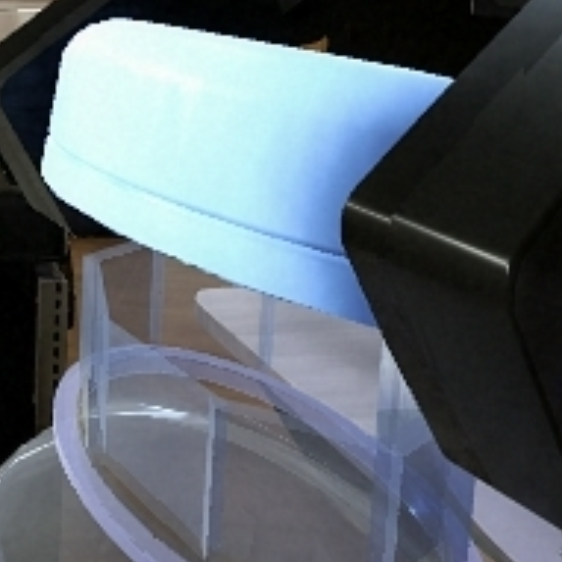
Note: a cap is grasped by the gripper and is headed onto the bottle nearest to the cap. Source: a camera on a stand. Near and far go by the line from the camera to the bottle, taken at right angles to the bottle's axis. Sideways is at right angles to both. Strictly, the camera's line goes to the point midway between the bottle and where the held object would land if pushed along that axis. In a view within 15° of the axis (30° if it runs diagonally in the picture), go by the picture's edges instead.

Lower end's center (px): [240, 231]
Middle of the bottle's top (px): [249, 318]
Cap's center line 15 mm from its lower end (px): [267, 61]
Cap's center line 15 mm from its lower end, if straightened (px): [249, 63]
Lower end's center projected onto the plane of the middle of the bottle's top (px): [236, 313]
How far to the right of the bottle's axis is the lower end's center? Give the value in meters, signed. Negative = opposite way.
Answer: -0.0009
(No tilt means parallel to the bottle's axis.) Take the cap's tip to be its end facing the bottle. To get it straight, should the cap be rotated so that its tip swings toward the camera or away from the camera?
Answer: Away from the camera
